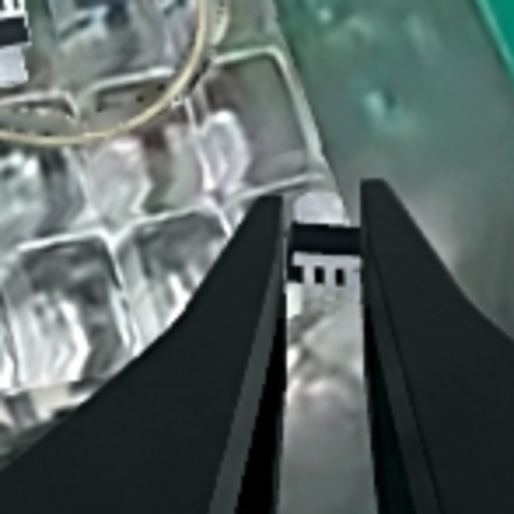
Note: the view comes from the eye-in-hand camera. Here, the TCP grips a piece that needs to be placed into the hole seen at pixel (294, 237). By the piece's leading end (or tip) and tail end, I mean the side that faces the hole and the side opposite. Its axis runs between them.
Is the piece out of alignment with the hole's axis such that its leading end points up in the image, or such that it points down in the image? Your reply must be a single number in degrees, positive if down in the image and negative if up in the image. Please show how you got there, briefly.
Leading end at (312, 268)
10 mm back along its center line: (330, 238)
If it were straight, that would be at (332, 259)
The difference has a component of 20.9 px up in the image
At about 7.57 px/mm, that's 20.9 / 7.57 = 2.8 mm
Its tail end leans asin(2.8 / 10) = 16° that way, so its leading end points down in the image
Answer: 16

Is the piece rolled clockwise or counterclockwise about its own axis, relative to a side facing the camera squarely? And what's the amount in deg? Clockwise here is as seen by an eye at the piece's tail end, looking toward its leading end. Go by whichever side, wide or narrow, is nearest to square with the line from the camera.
Counterclockwise, 28°

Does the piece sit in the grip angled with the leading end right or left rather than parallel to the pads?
Left

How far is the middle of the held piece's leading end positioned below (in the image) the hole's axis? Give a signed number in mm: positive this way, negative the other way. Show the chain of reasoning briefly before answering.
Leading end at (312, 268), hole at (294, 237)
Gap along the axis ≈ 26.3 mm
Pushed straight in, it lands at (270, 288)
Its miss has a component of 52.0 px down in the image
Scale that way ≈ 5.82 px/mm
Offset = 52.0 / 5.82 = 8.9 mm
Answer: 8.9

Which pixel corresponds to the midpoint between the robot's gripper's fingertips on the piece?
(322, 223)

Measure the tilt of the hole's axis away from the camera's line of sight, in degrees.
17°
